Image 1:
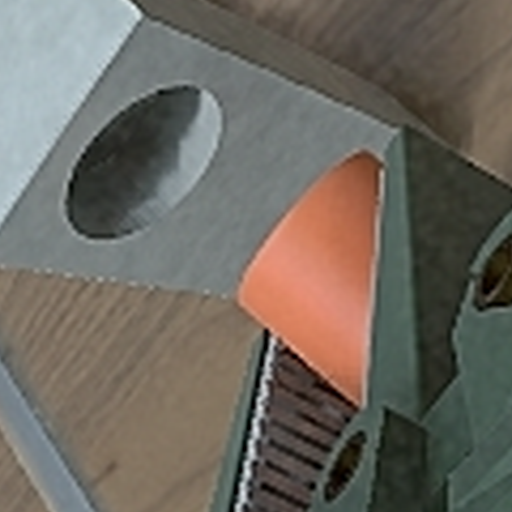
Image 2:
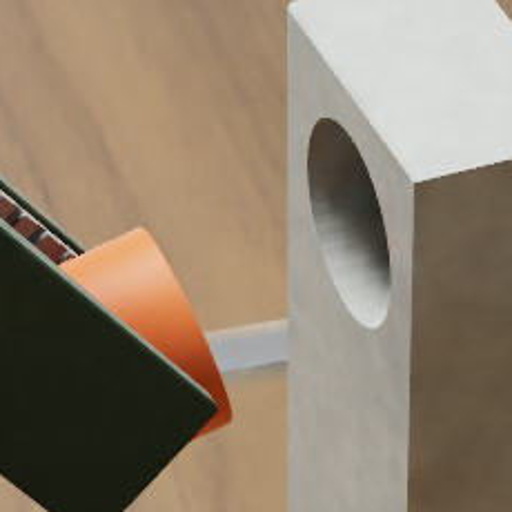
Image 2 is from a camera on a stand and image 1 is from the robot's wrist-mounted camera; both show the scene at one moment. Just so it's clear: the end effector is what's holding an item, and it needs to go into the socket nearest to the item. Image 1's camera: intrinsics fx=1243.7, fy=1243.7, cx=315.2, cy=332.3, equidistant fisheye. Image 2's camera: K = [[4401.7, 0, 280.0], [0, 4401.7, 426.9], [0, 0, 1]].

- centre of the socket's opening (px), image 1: (145, 165)
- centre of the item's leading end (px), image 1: (305, 228)
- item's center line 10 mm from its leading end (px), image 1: (360, 275)
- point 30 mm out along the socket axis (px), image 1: (275, 296)
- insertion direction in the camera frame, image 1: [-0.65, -0.66, 0.39]
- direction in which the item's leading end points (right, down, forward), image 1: [-0.75, -0.65, 0.16]
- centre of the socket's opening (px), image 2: (348, 222)
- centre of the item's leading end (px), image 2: (186, 324)
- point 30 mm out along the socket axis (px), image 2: (131, 276)
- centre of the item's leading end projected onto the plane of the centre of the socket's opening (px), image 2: (375, 277)
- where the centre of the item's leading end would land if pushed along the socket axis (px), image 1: (189, 118)
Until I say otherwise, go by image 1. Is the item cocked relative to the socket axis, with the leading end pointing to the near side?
yes
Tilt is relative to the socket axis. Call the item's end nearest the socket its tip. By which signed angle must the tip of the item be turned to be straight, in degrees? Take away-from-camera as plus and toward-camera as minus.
+14°
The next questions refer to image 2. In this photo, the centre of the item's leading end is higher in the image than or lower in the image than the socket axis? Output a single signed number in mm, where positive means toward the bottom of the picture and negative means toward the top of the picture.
8
